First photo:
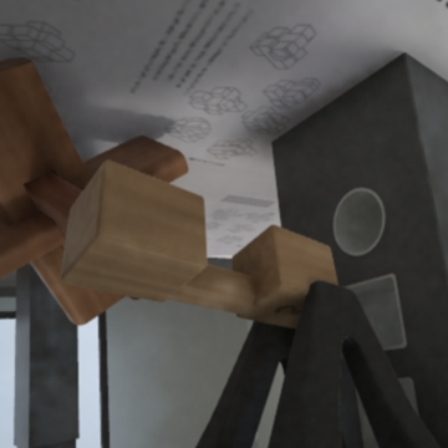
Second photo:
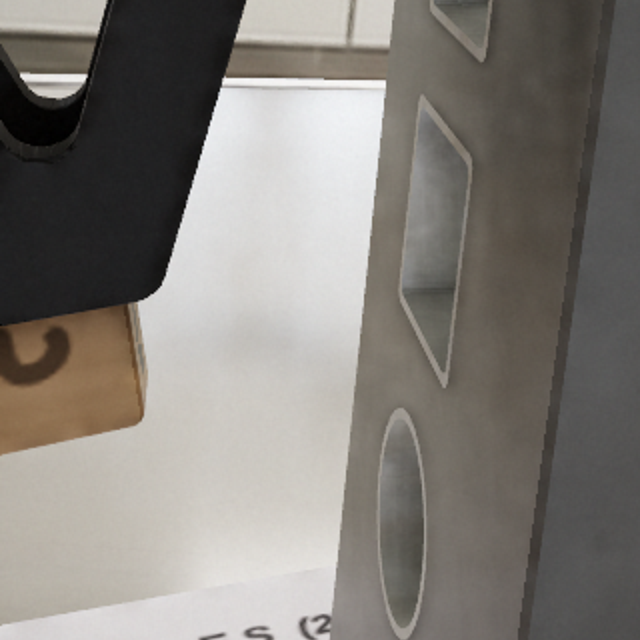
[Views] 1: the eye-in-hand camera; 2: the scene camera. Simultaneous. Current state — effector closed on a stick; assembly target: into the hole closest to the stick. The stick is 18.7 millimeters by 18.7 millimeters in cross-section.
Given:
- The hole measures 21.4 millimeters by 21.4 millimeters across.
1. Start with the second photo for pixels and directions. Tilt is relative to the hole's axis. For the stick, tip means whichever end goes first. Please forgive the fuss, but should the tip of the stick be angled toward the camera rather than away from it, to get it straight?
No
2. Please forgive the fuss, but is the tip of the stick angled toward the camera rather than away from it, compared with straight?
Yes
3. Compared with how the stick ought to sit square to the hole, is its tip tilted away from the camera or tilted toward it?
Toward it
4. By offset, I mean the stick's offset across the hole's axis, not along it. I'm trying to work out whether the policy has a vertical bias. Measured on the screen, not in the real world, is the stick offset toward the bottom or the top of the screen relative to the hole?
Bottom
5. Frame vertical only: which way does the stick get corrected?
Toward the top
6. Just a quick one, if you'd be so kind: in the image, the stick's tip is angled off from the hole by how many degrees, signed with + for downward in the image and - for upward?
-10°
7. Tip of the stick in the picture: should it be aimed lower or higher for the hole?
lower
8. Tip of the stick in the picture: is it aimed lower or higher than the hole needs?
higher
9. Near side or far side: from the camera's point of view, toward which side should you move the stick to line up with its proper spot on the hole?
Near side
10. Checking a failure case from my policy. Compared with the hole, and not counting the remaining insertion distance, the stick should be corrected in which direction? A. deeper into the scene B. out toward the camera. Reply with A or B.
B
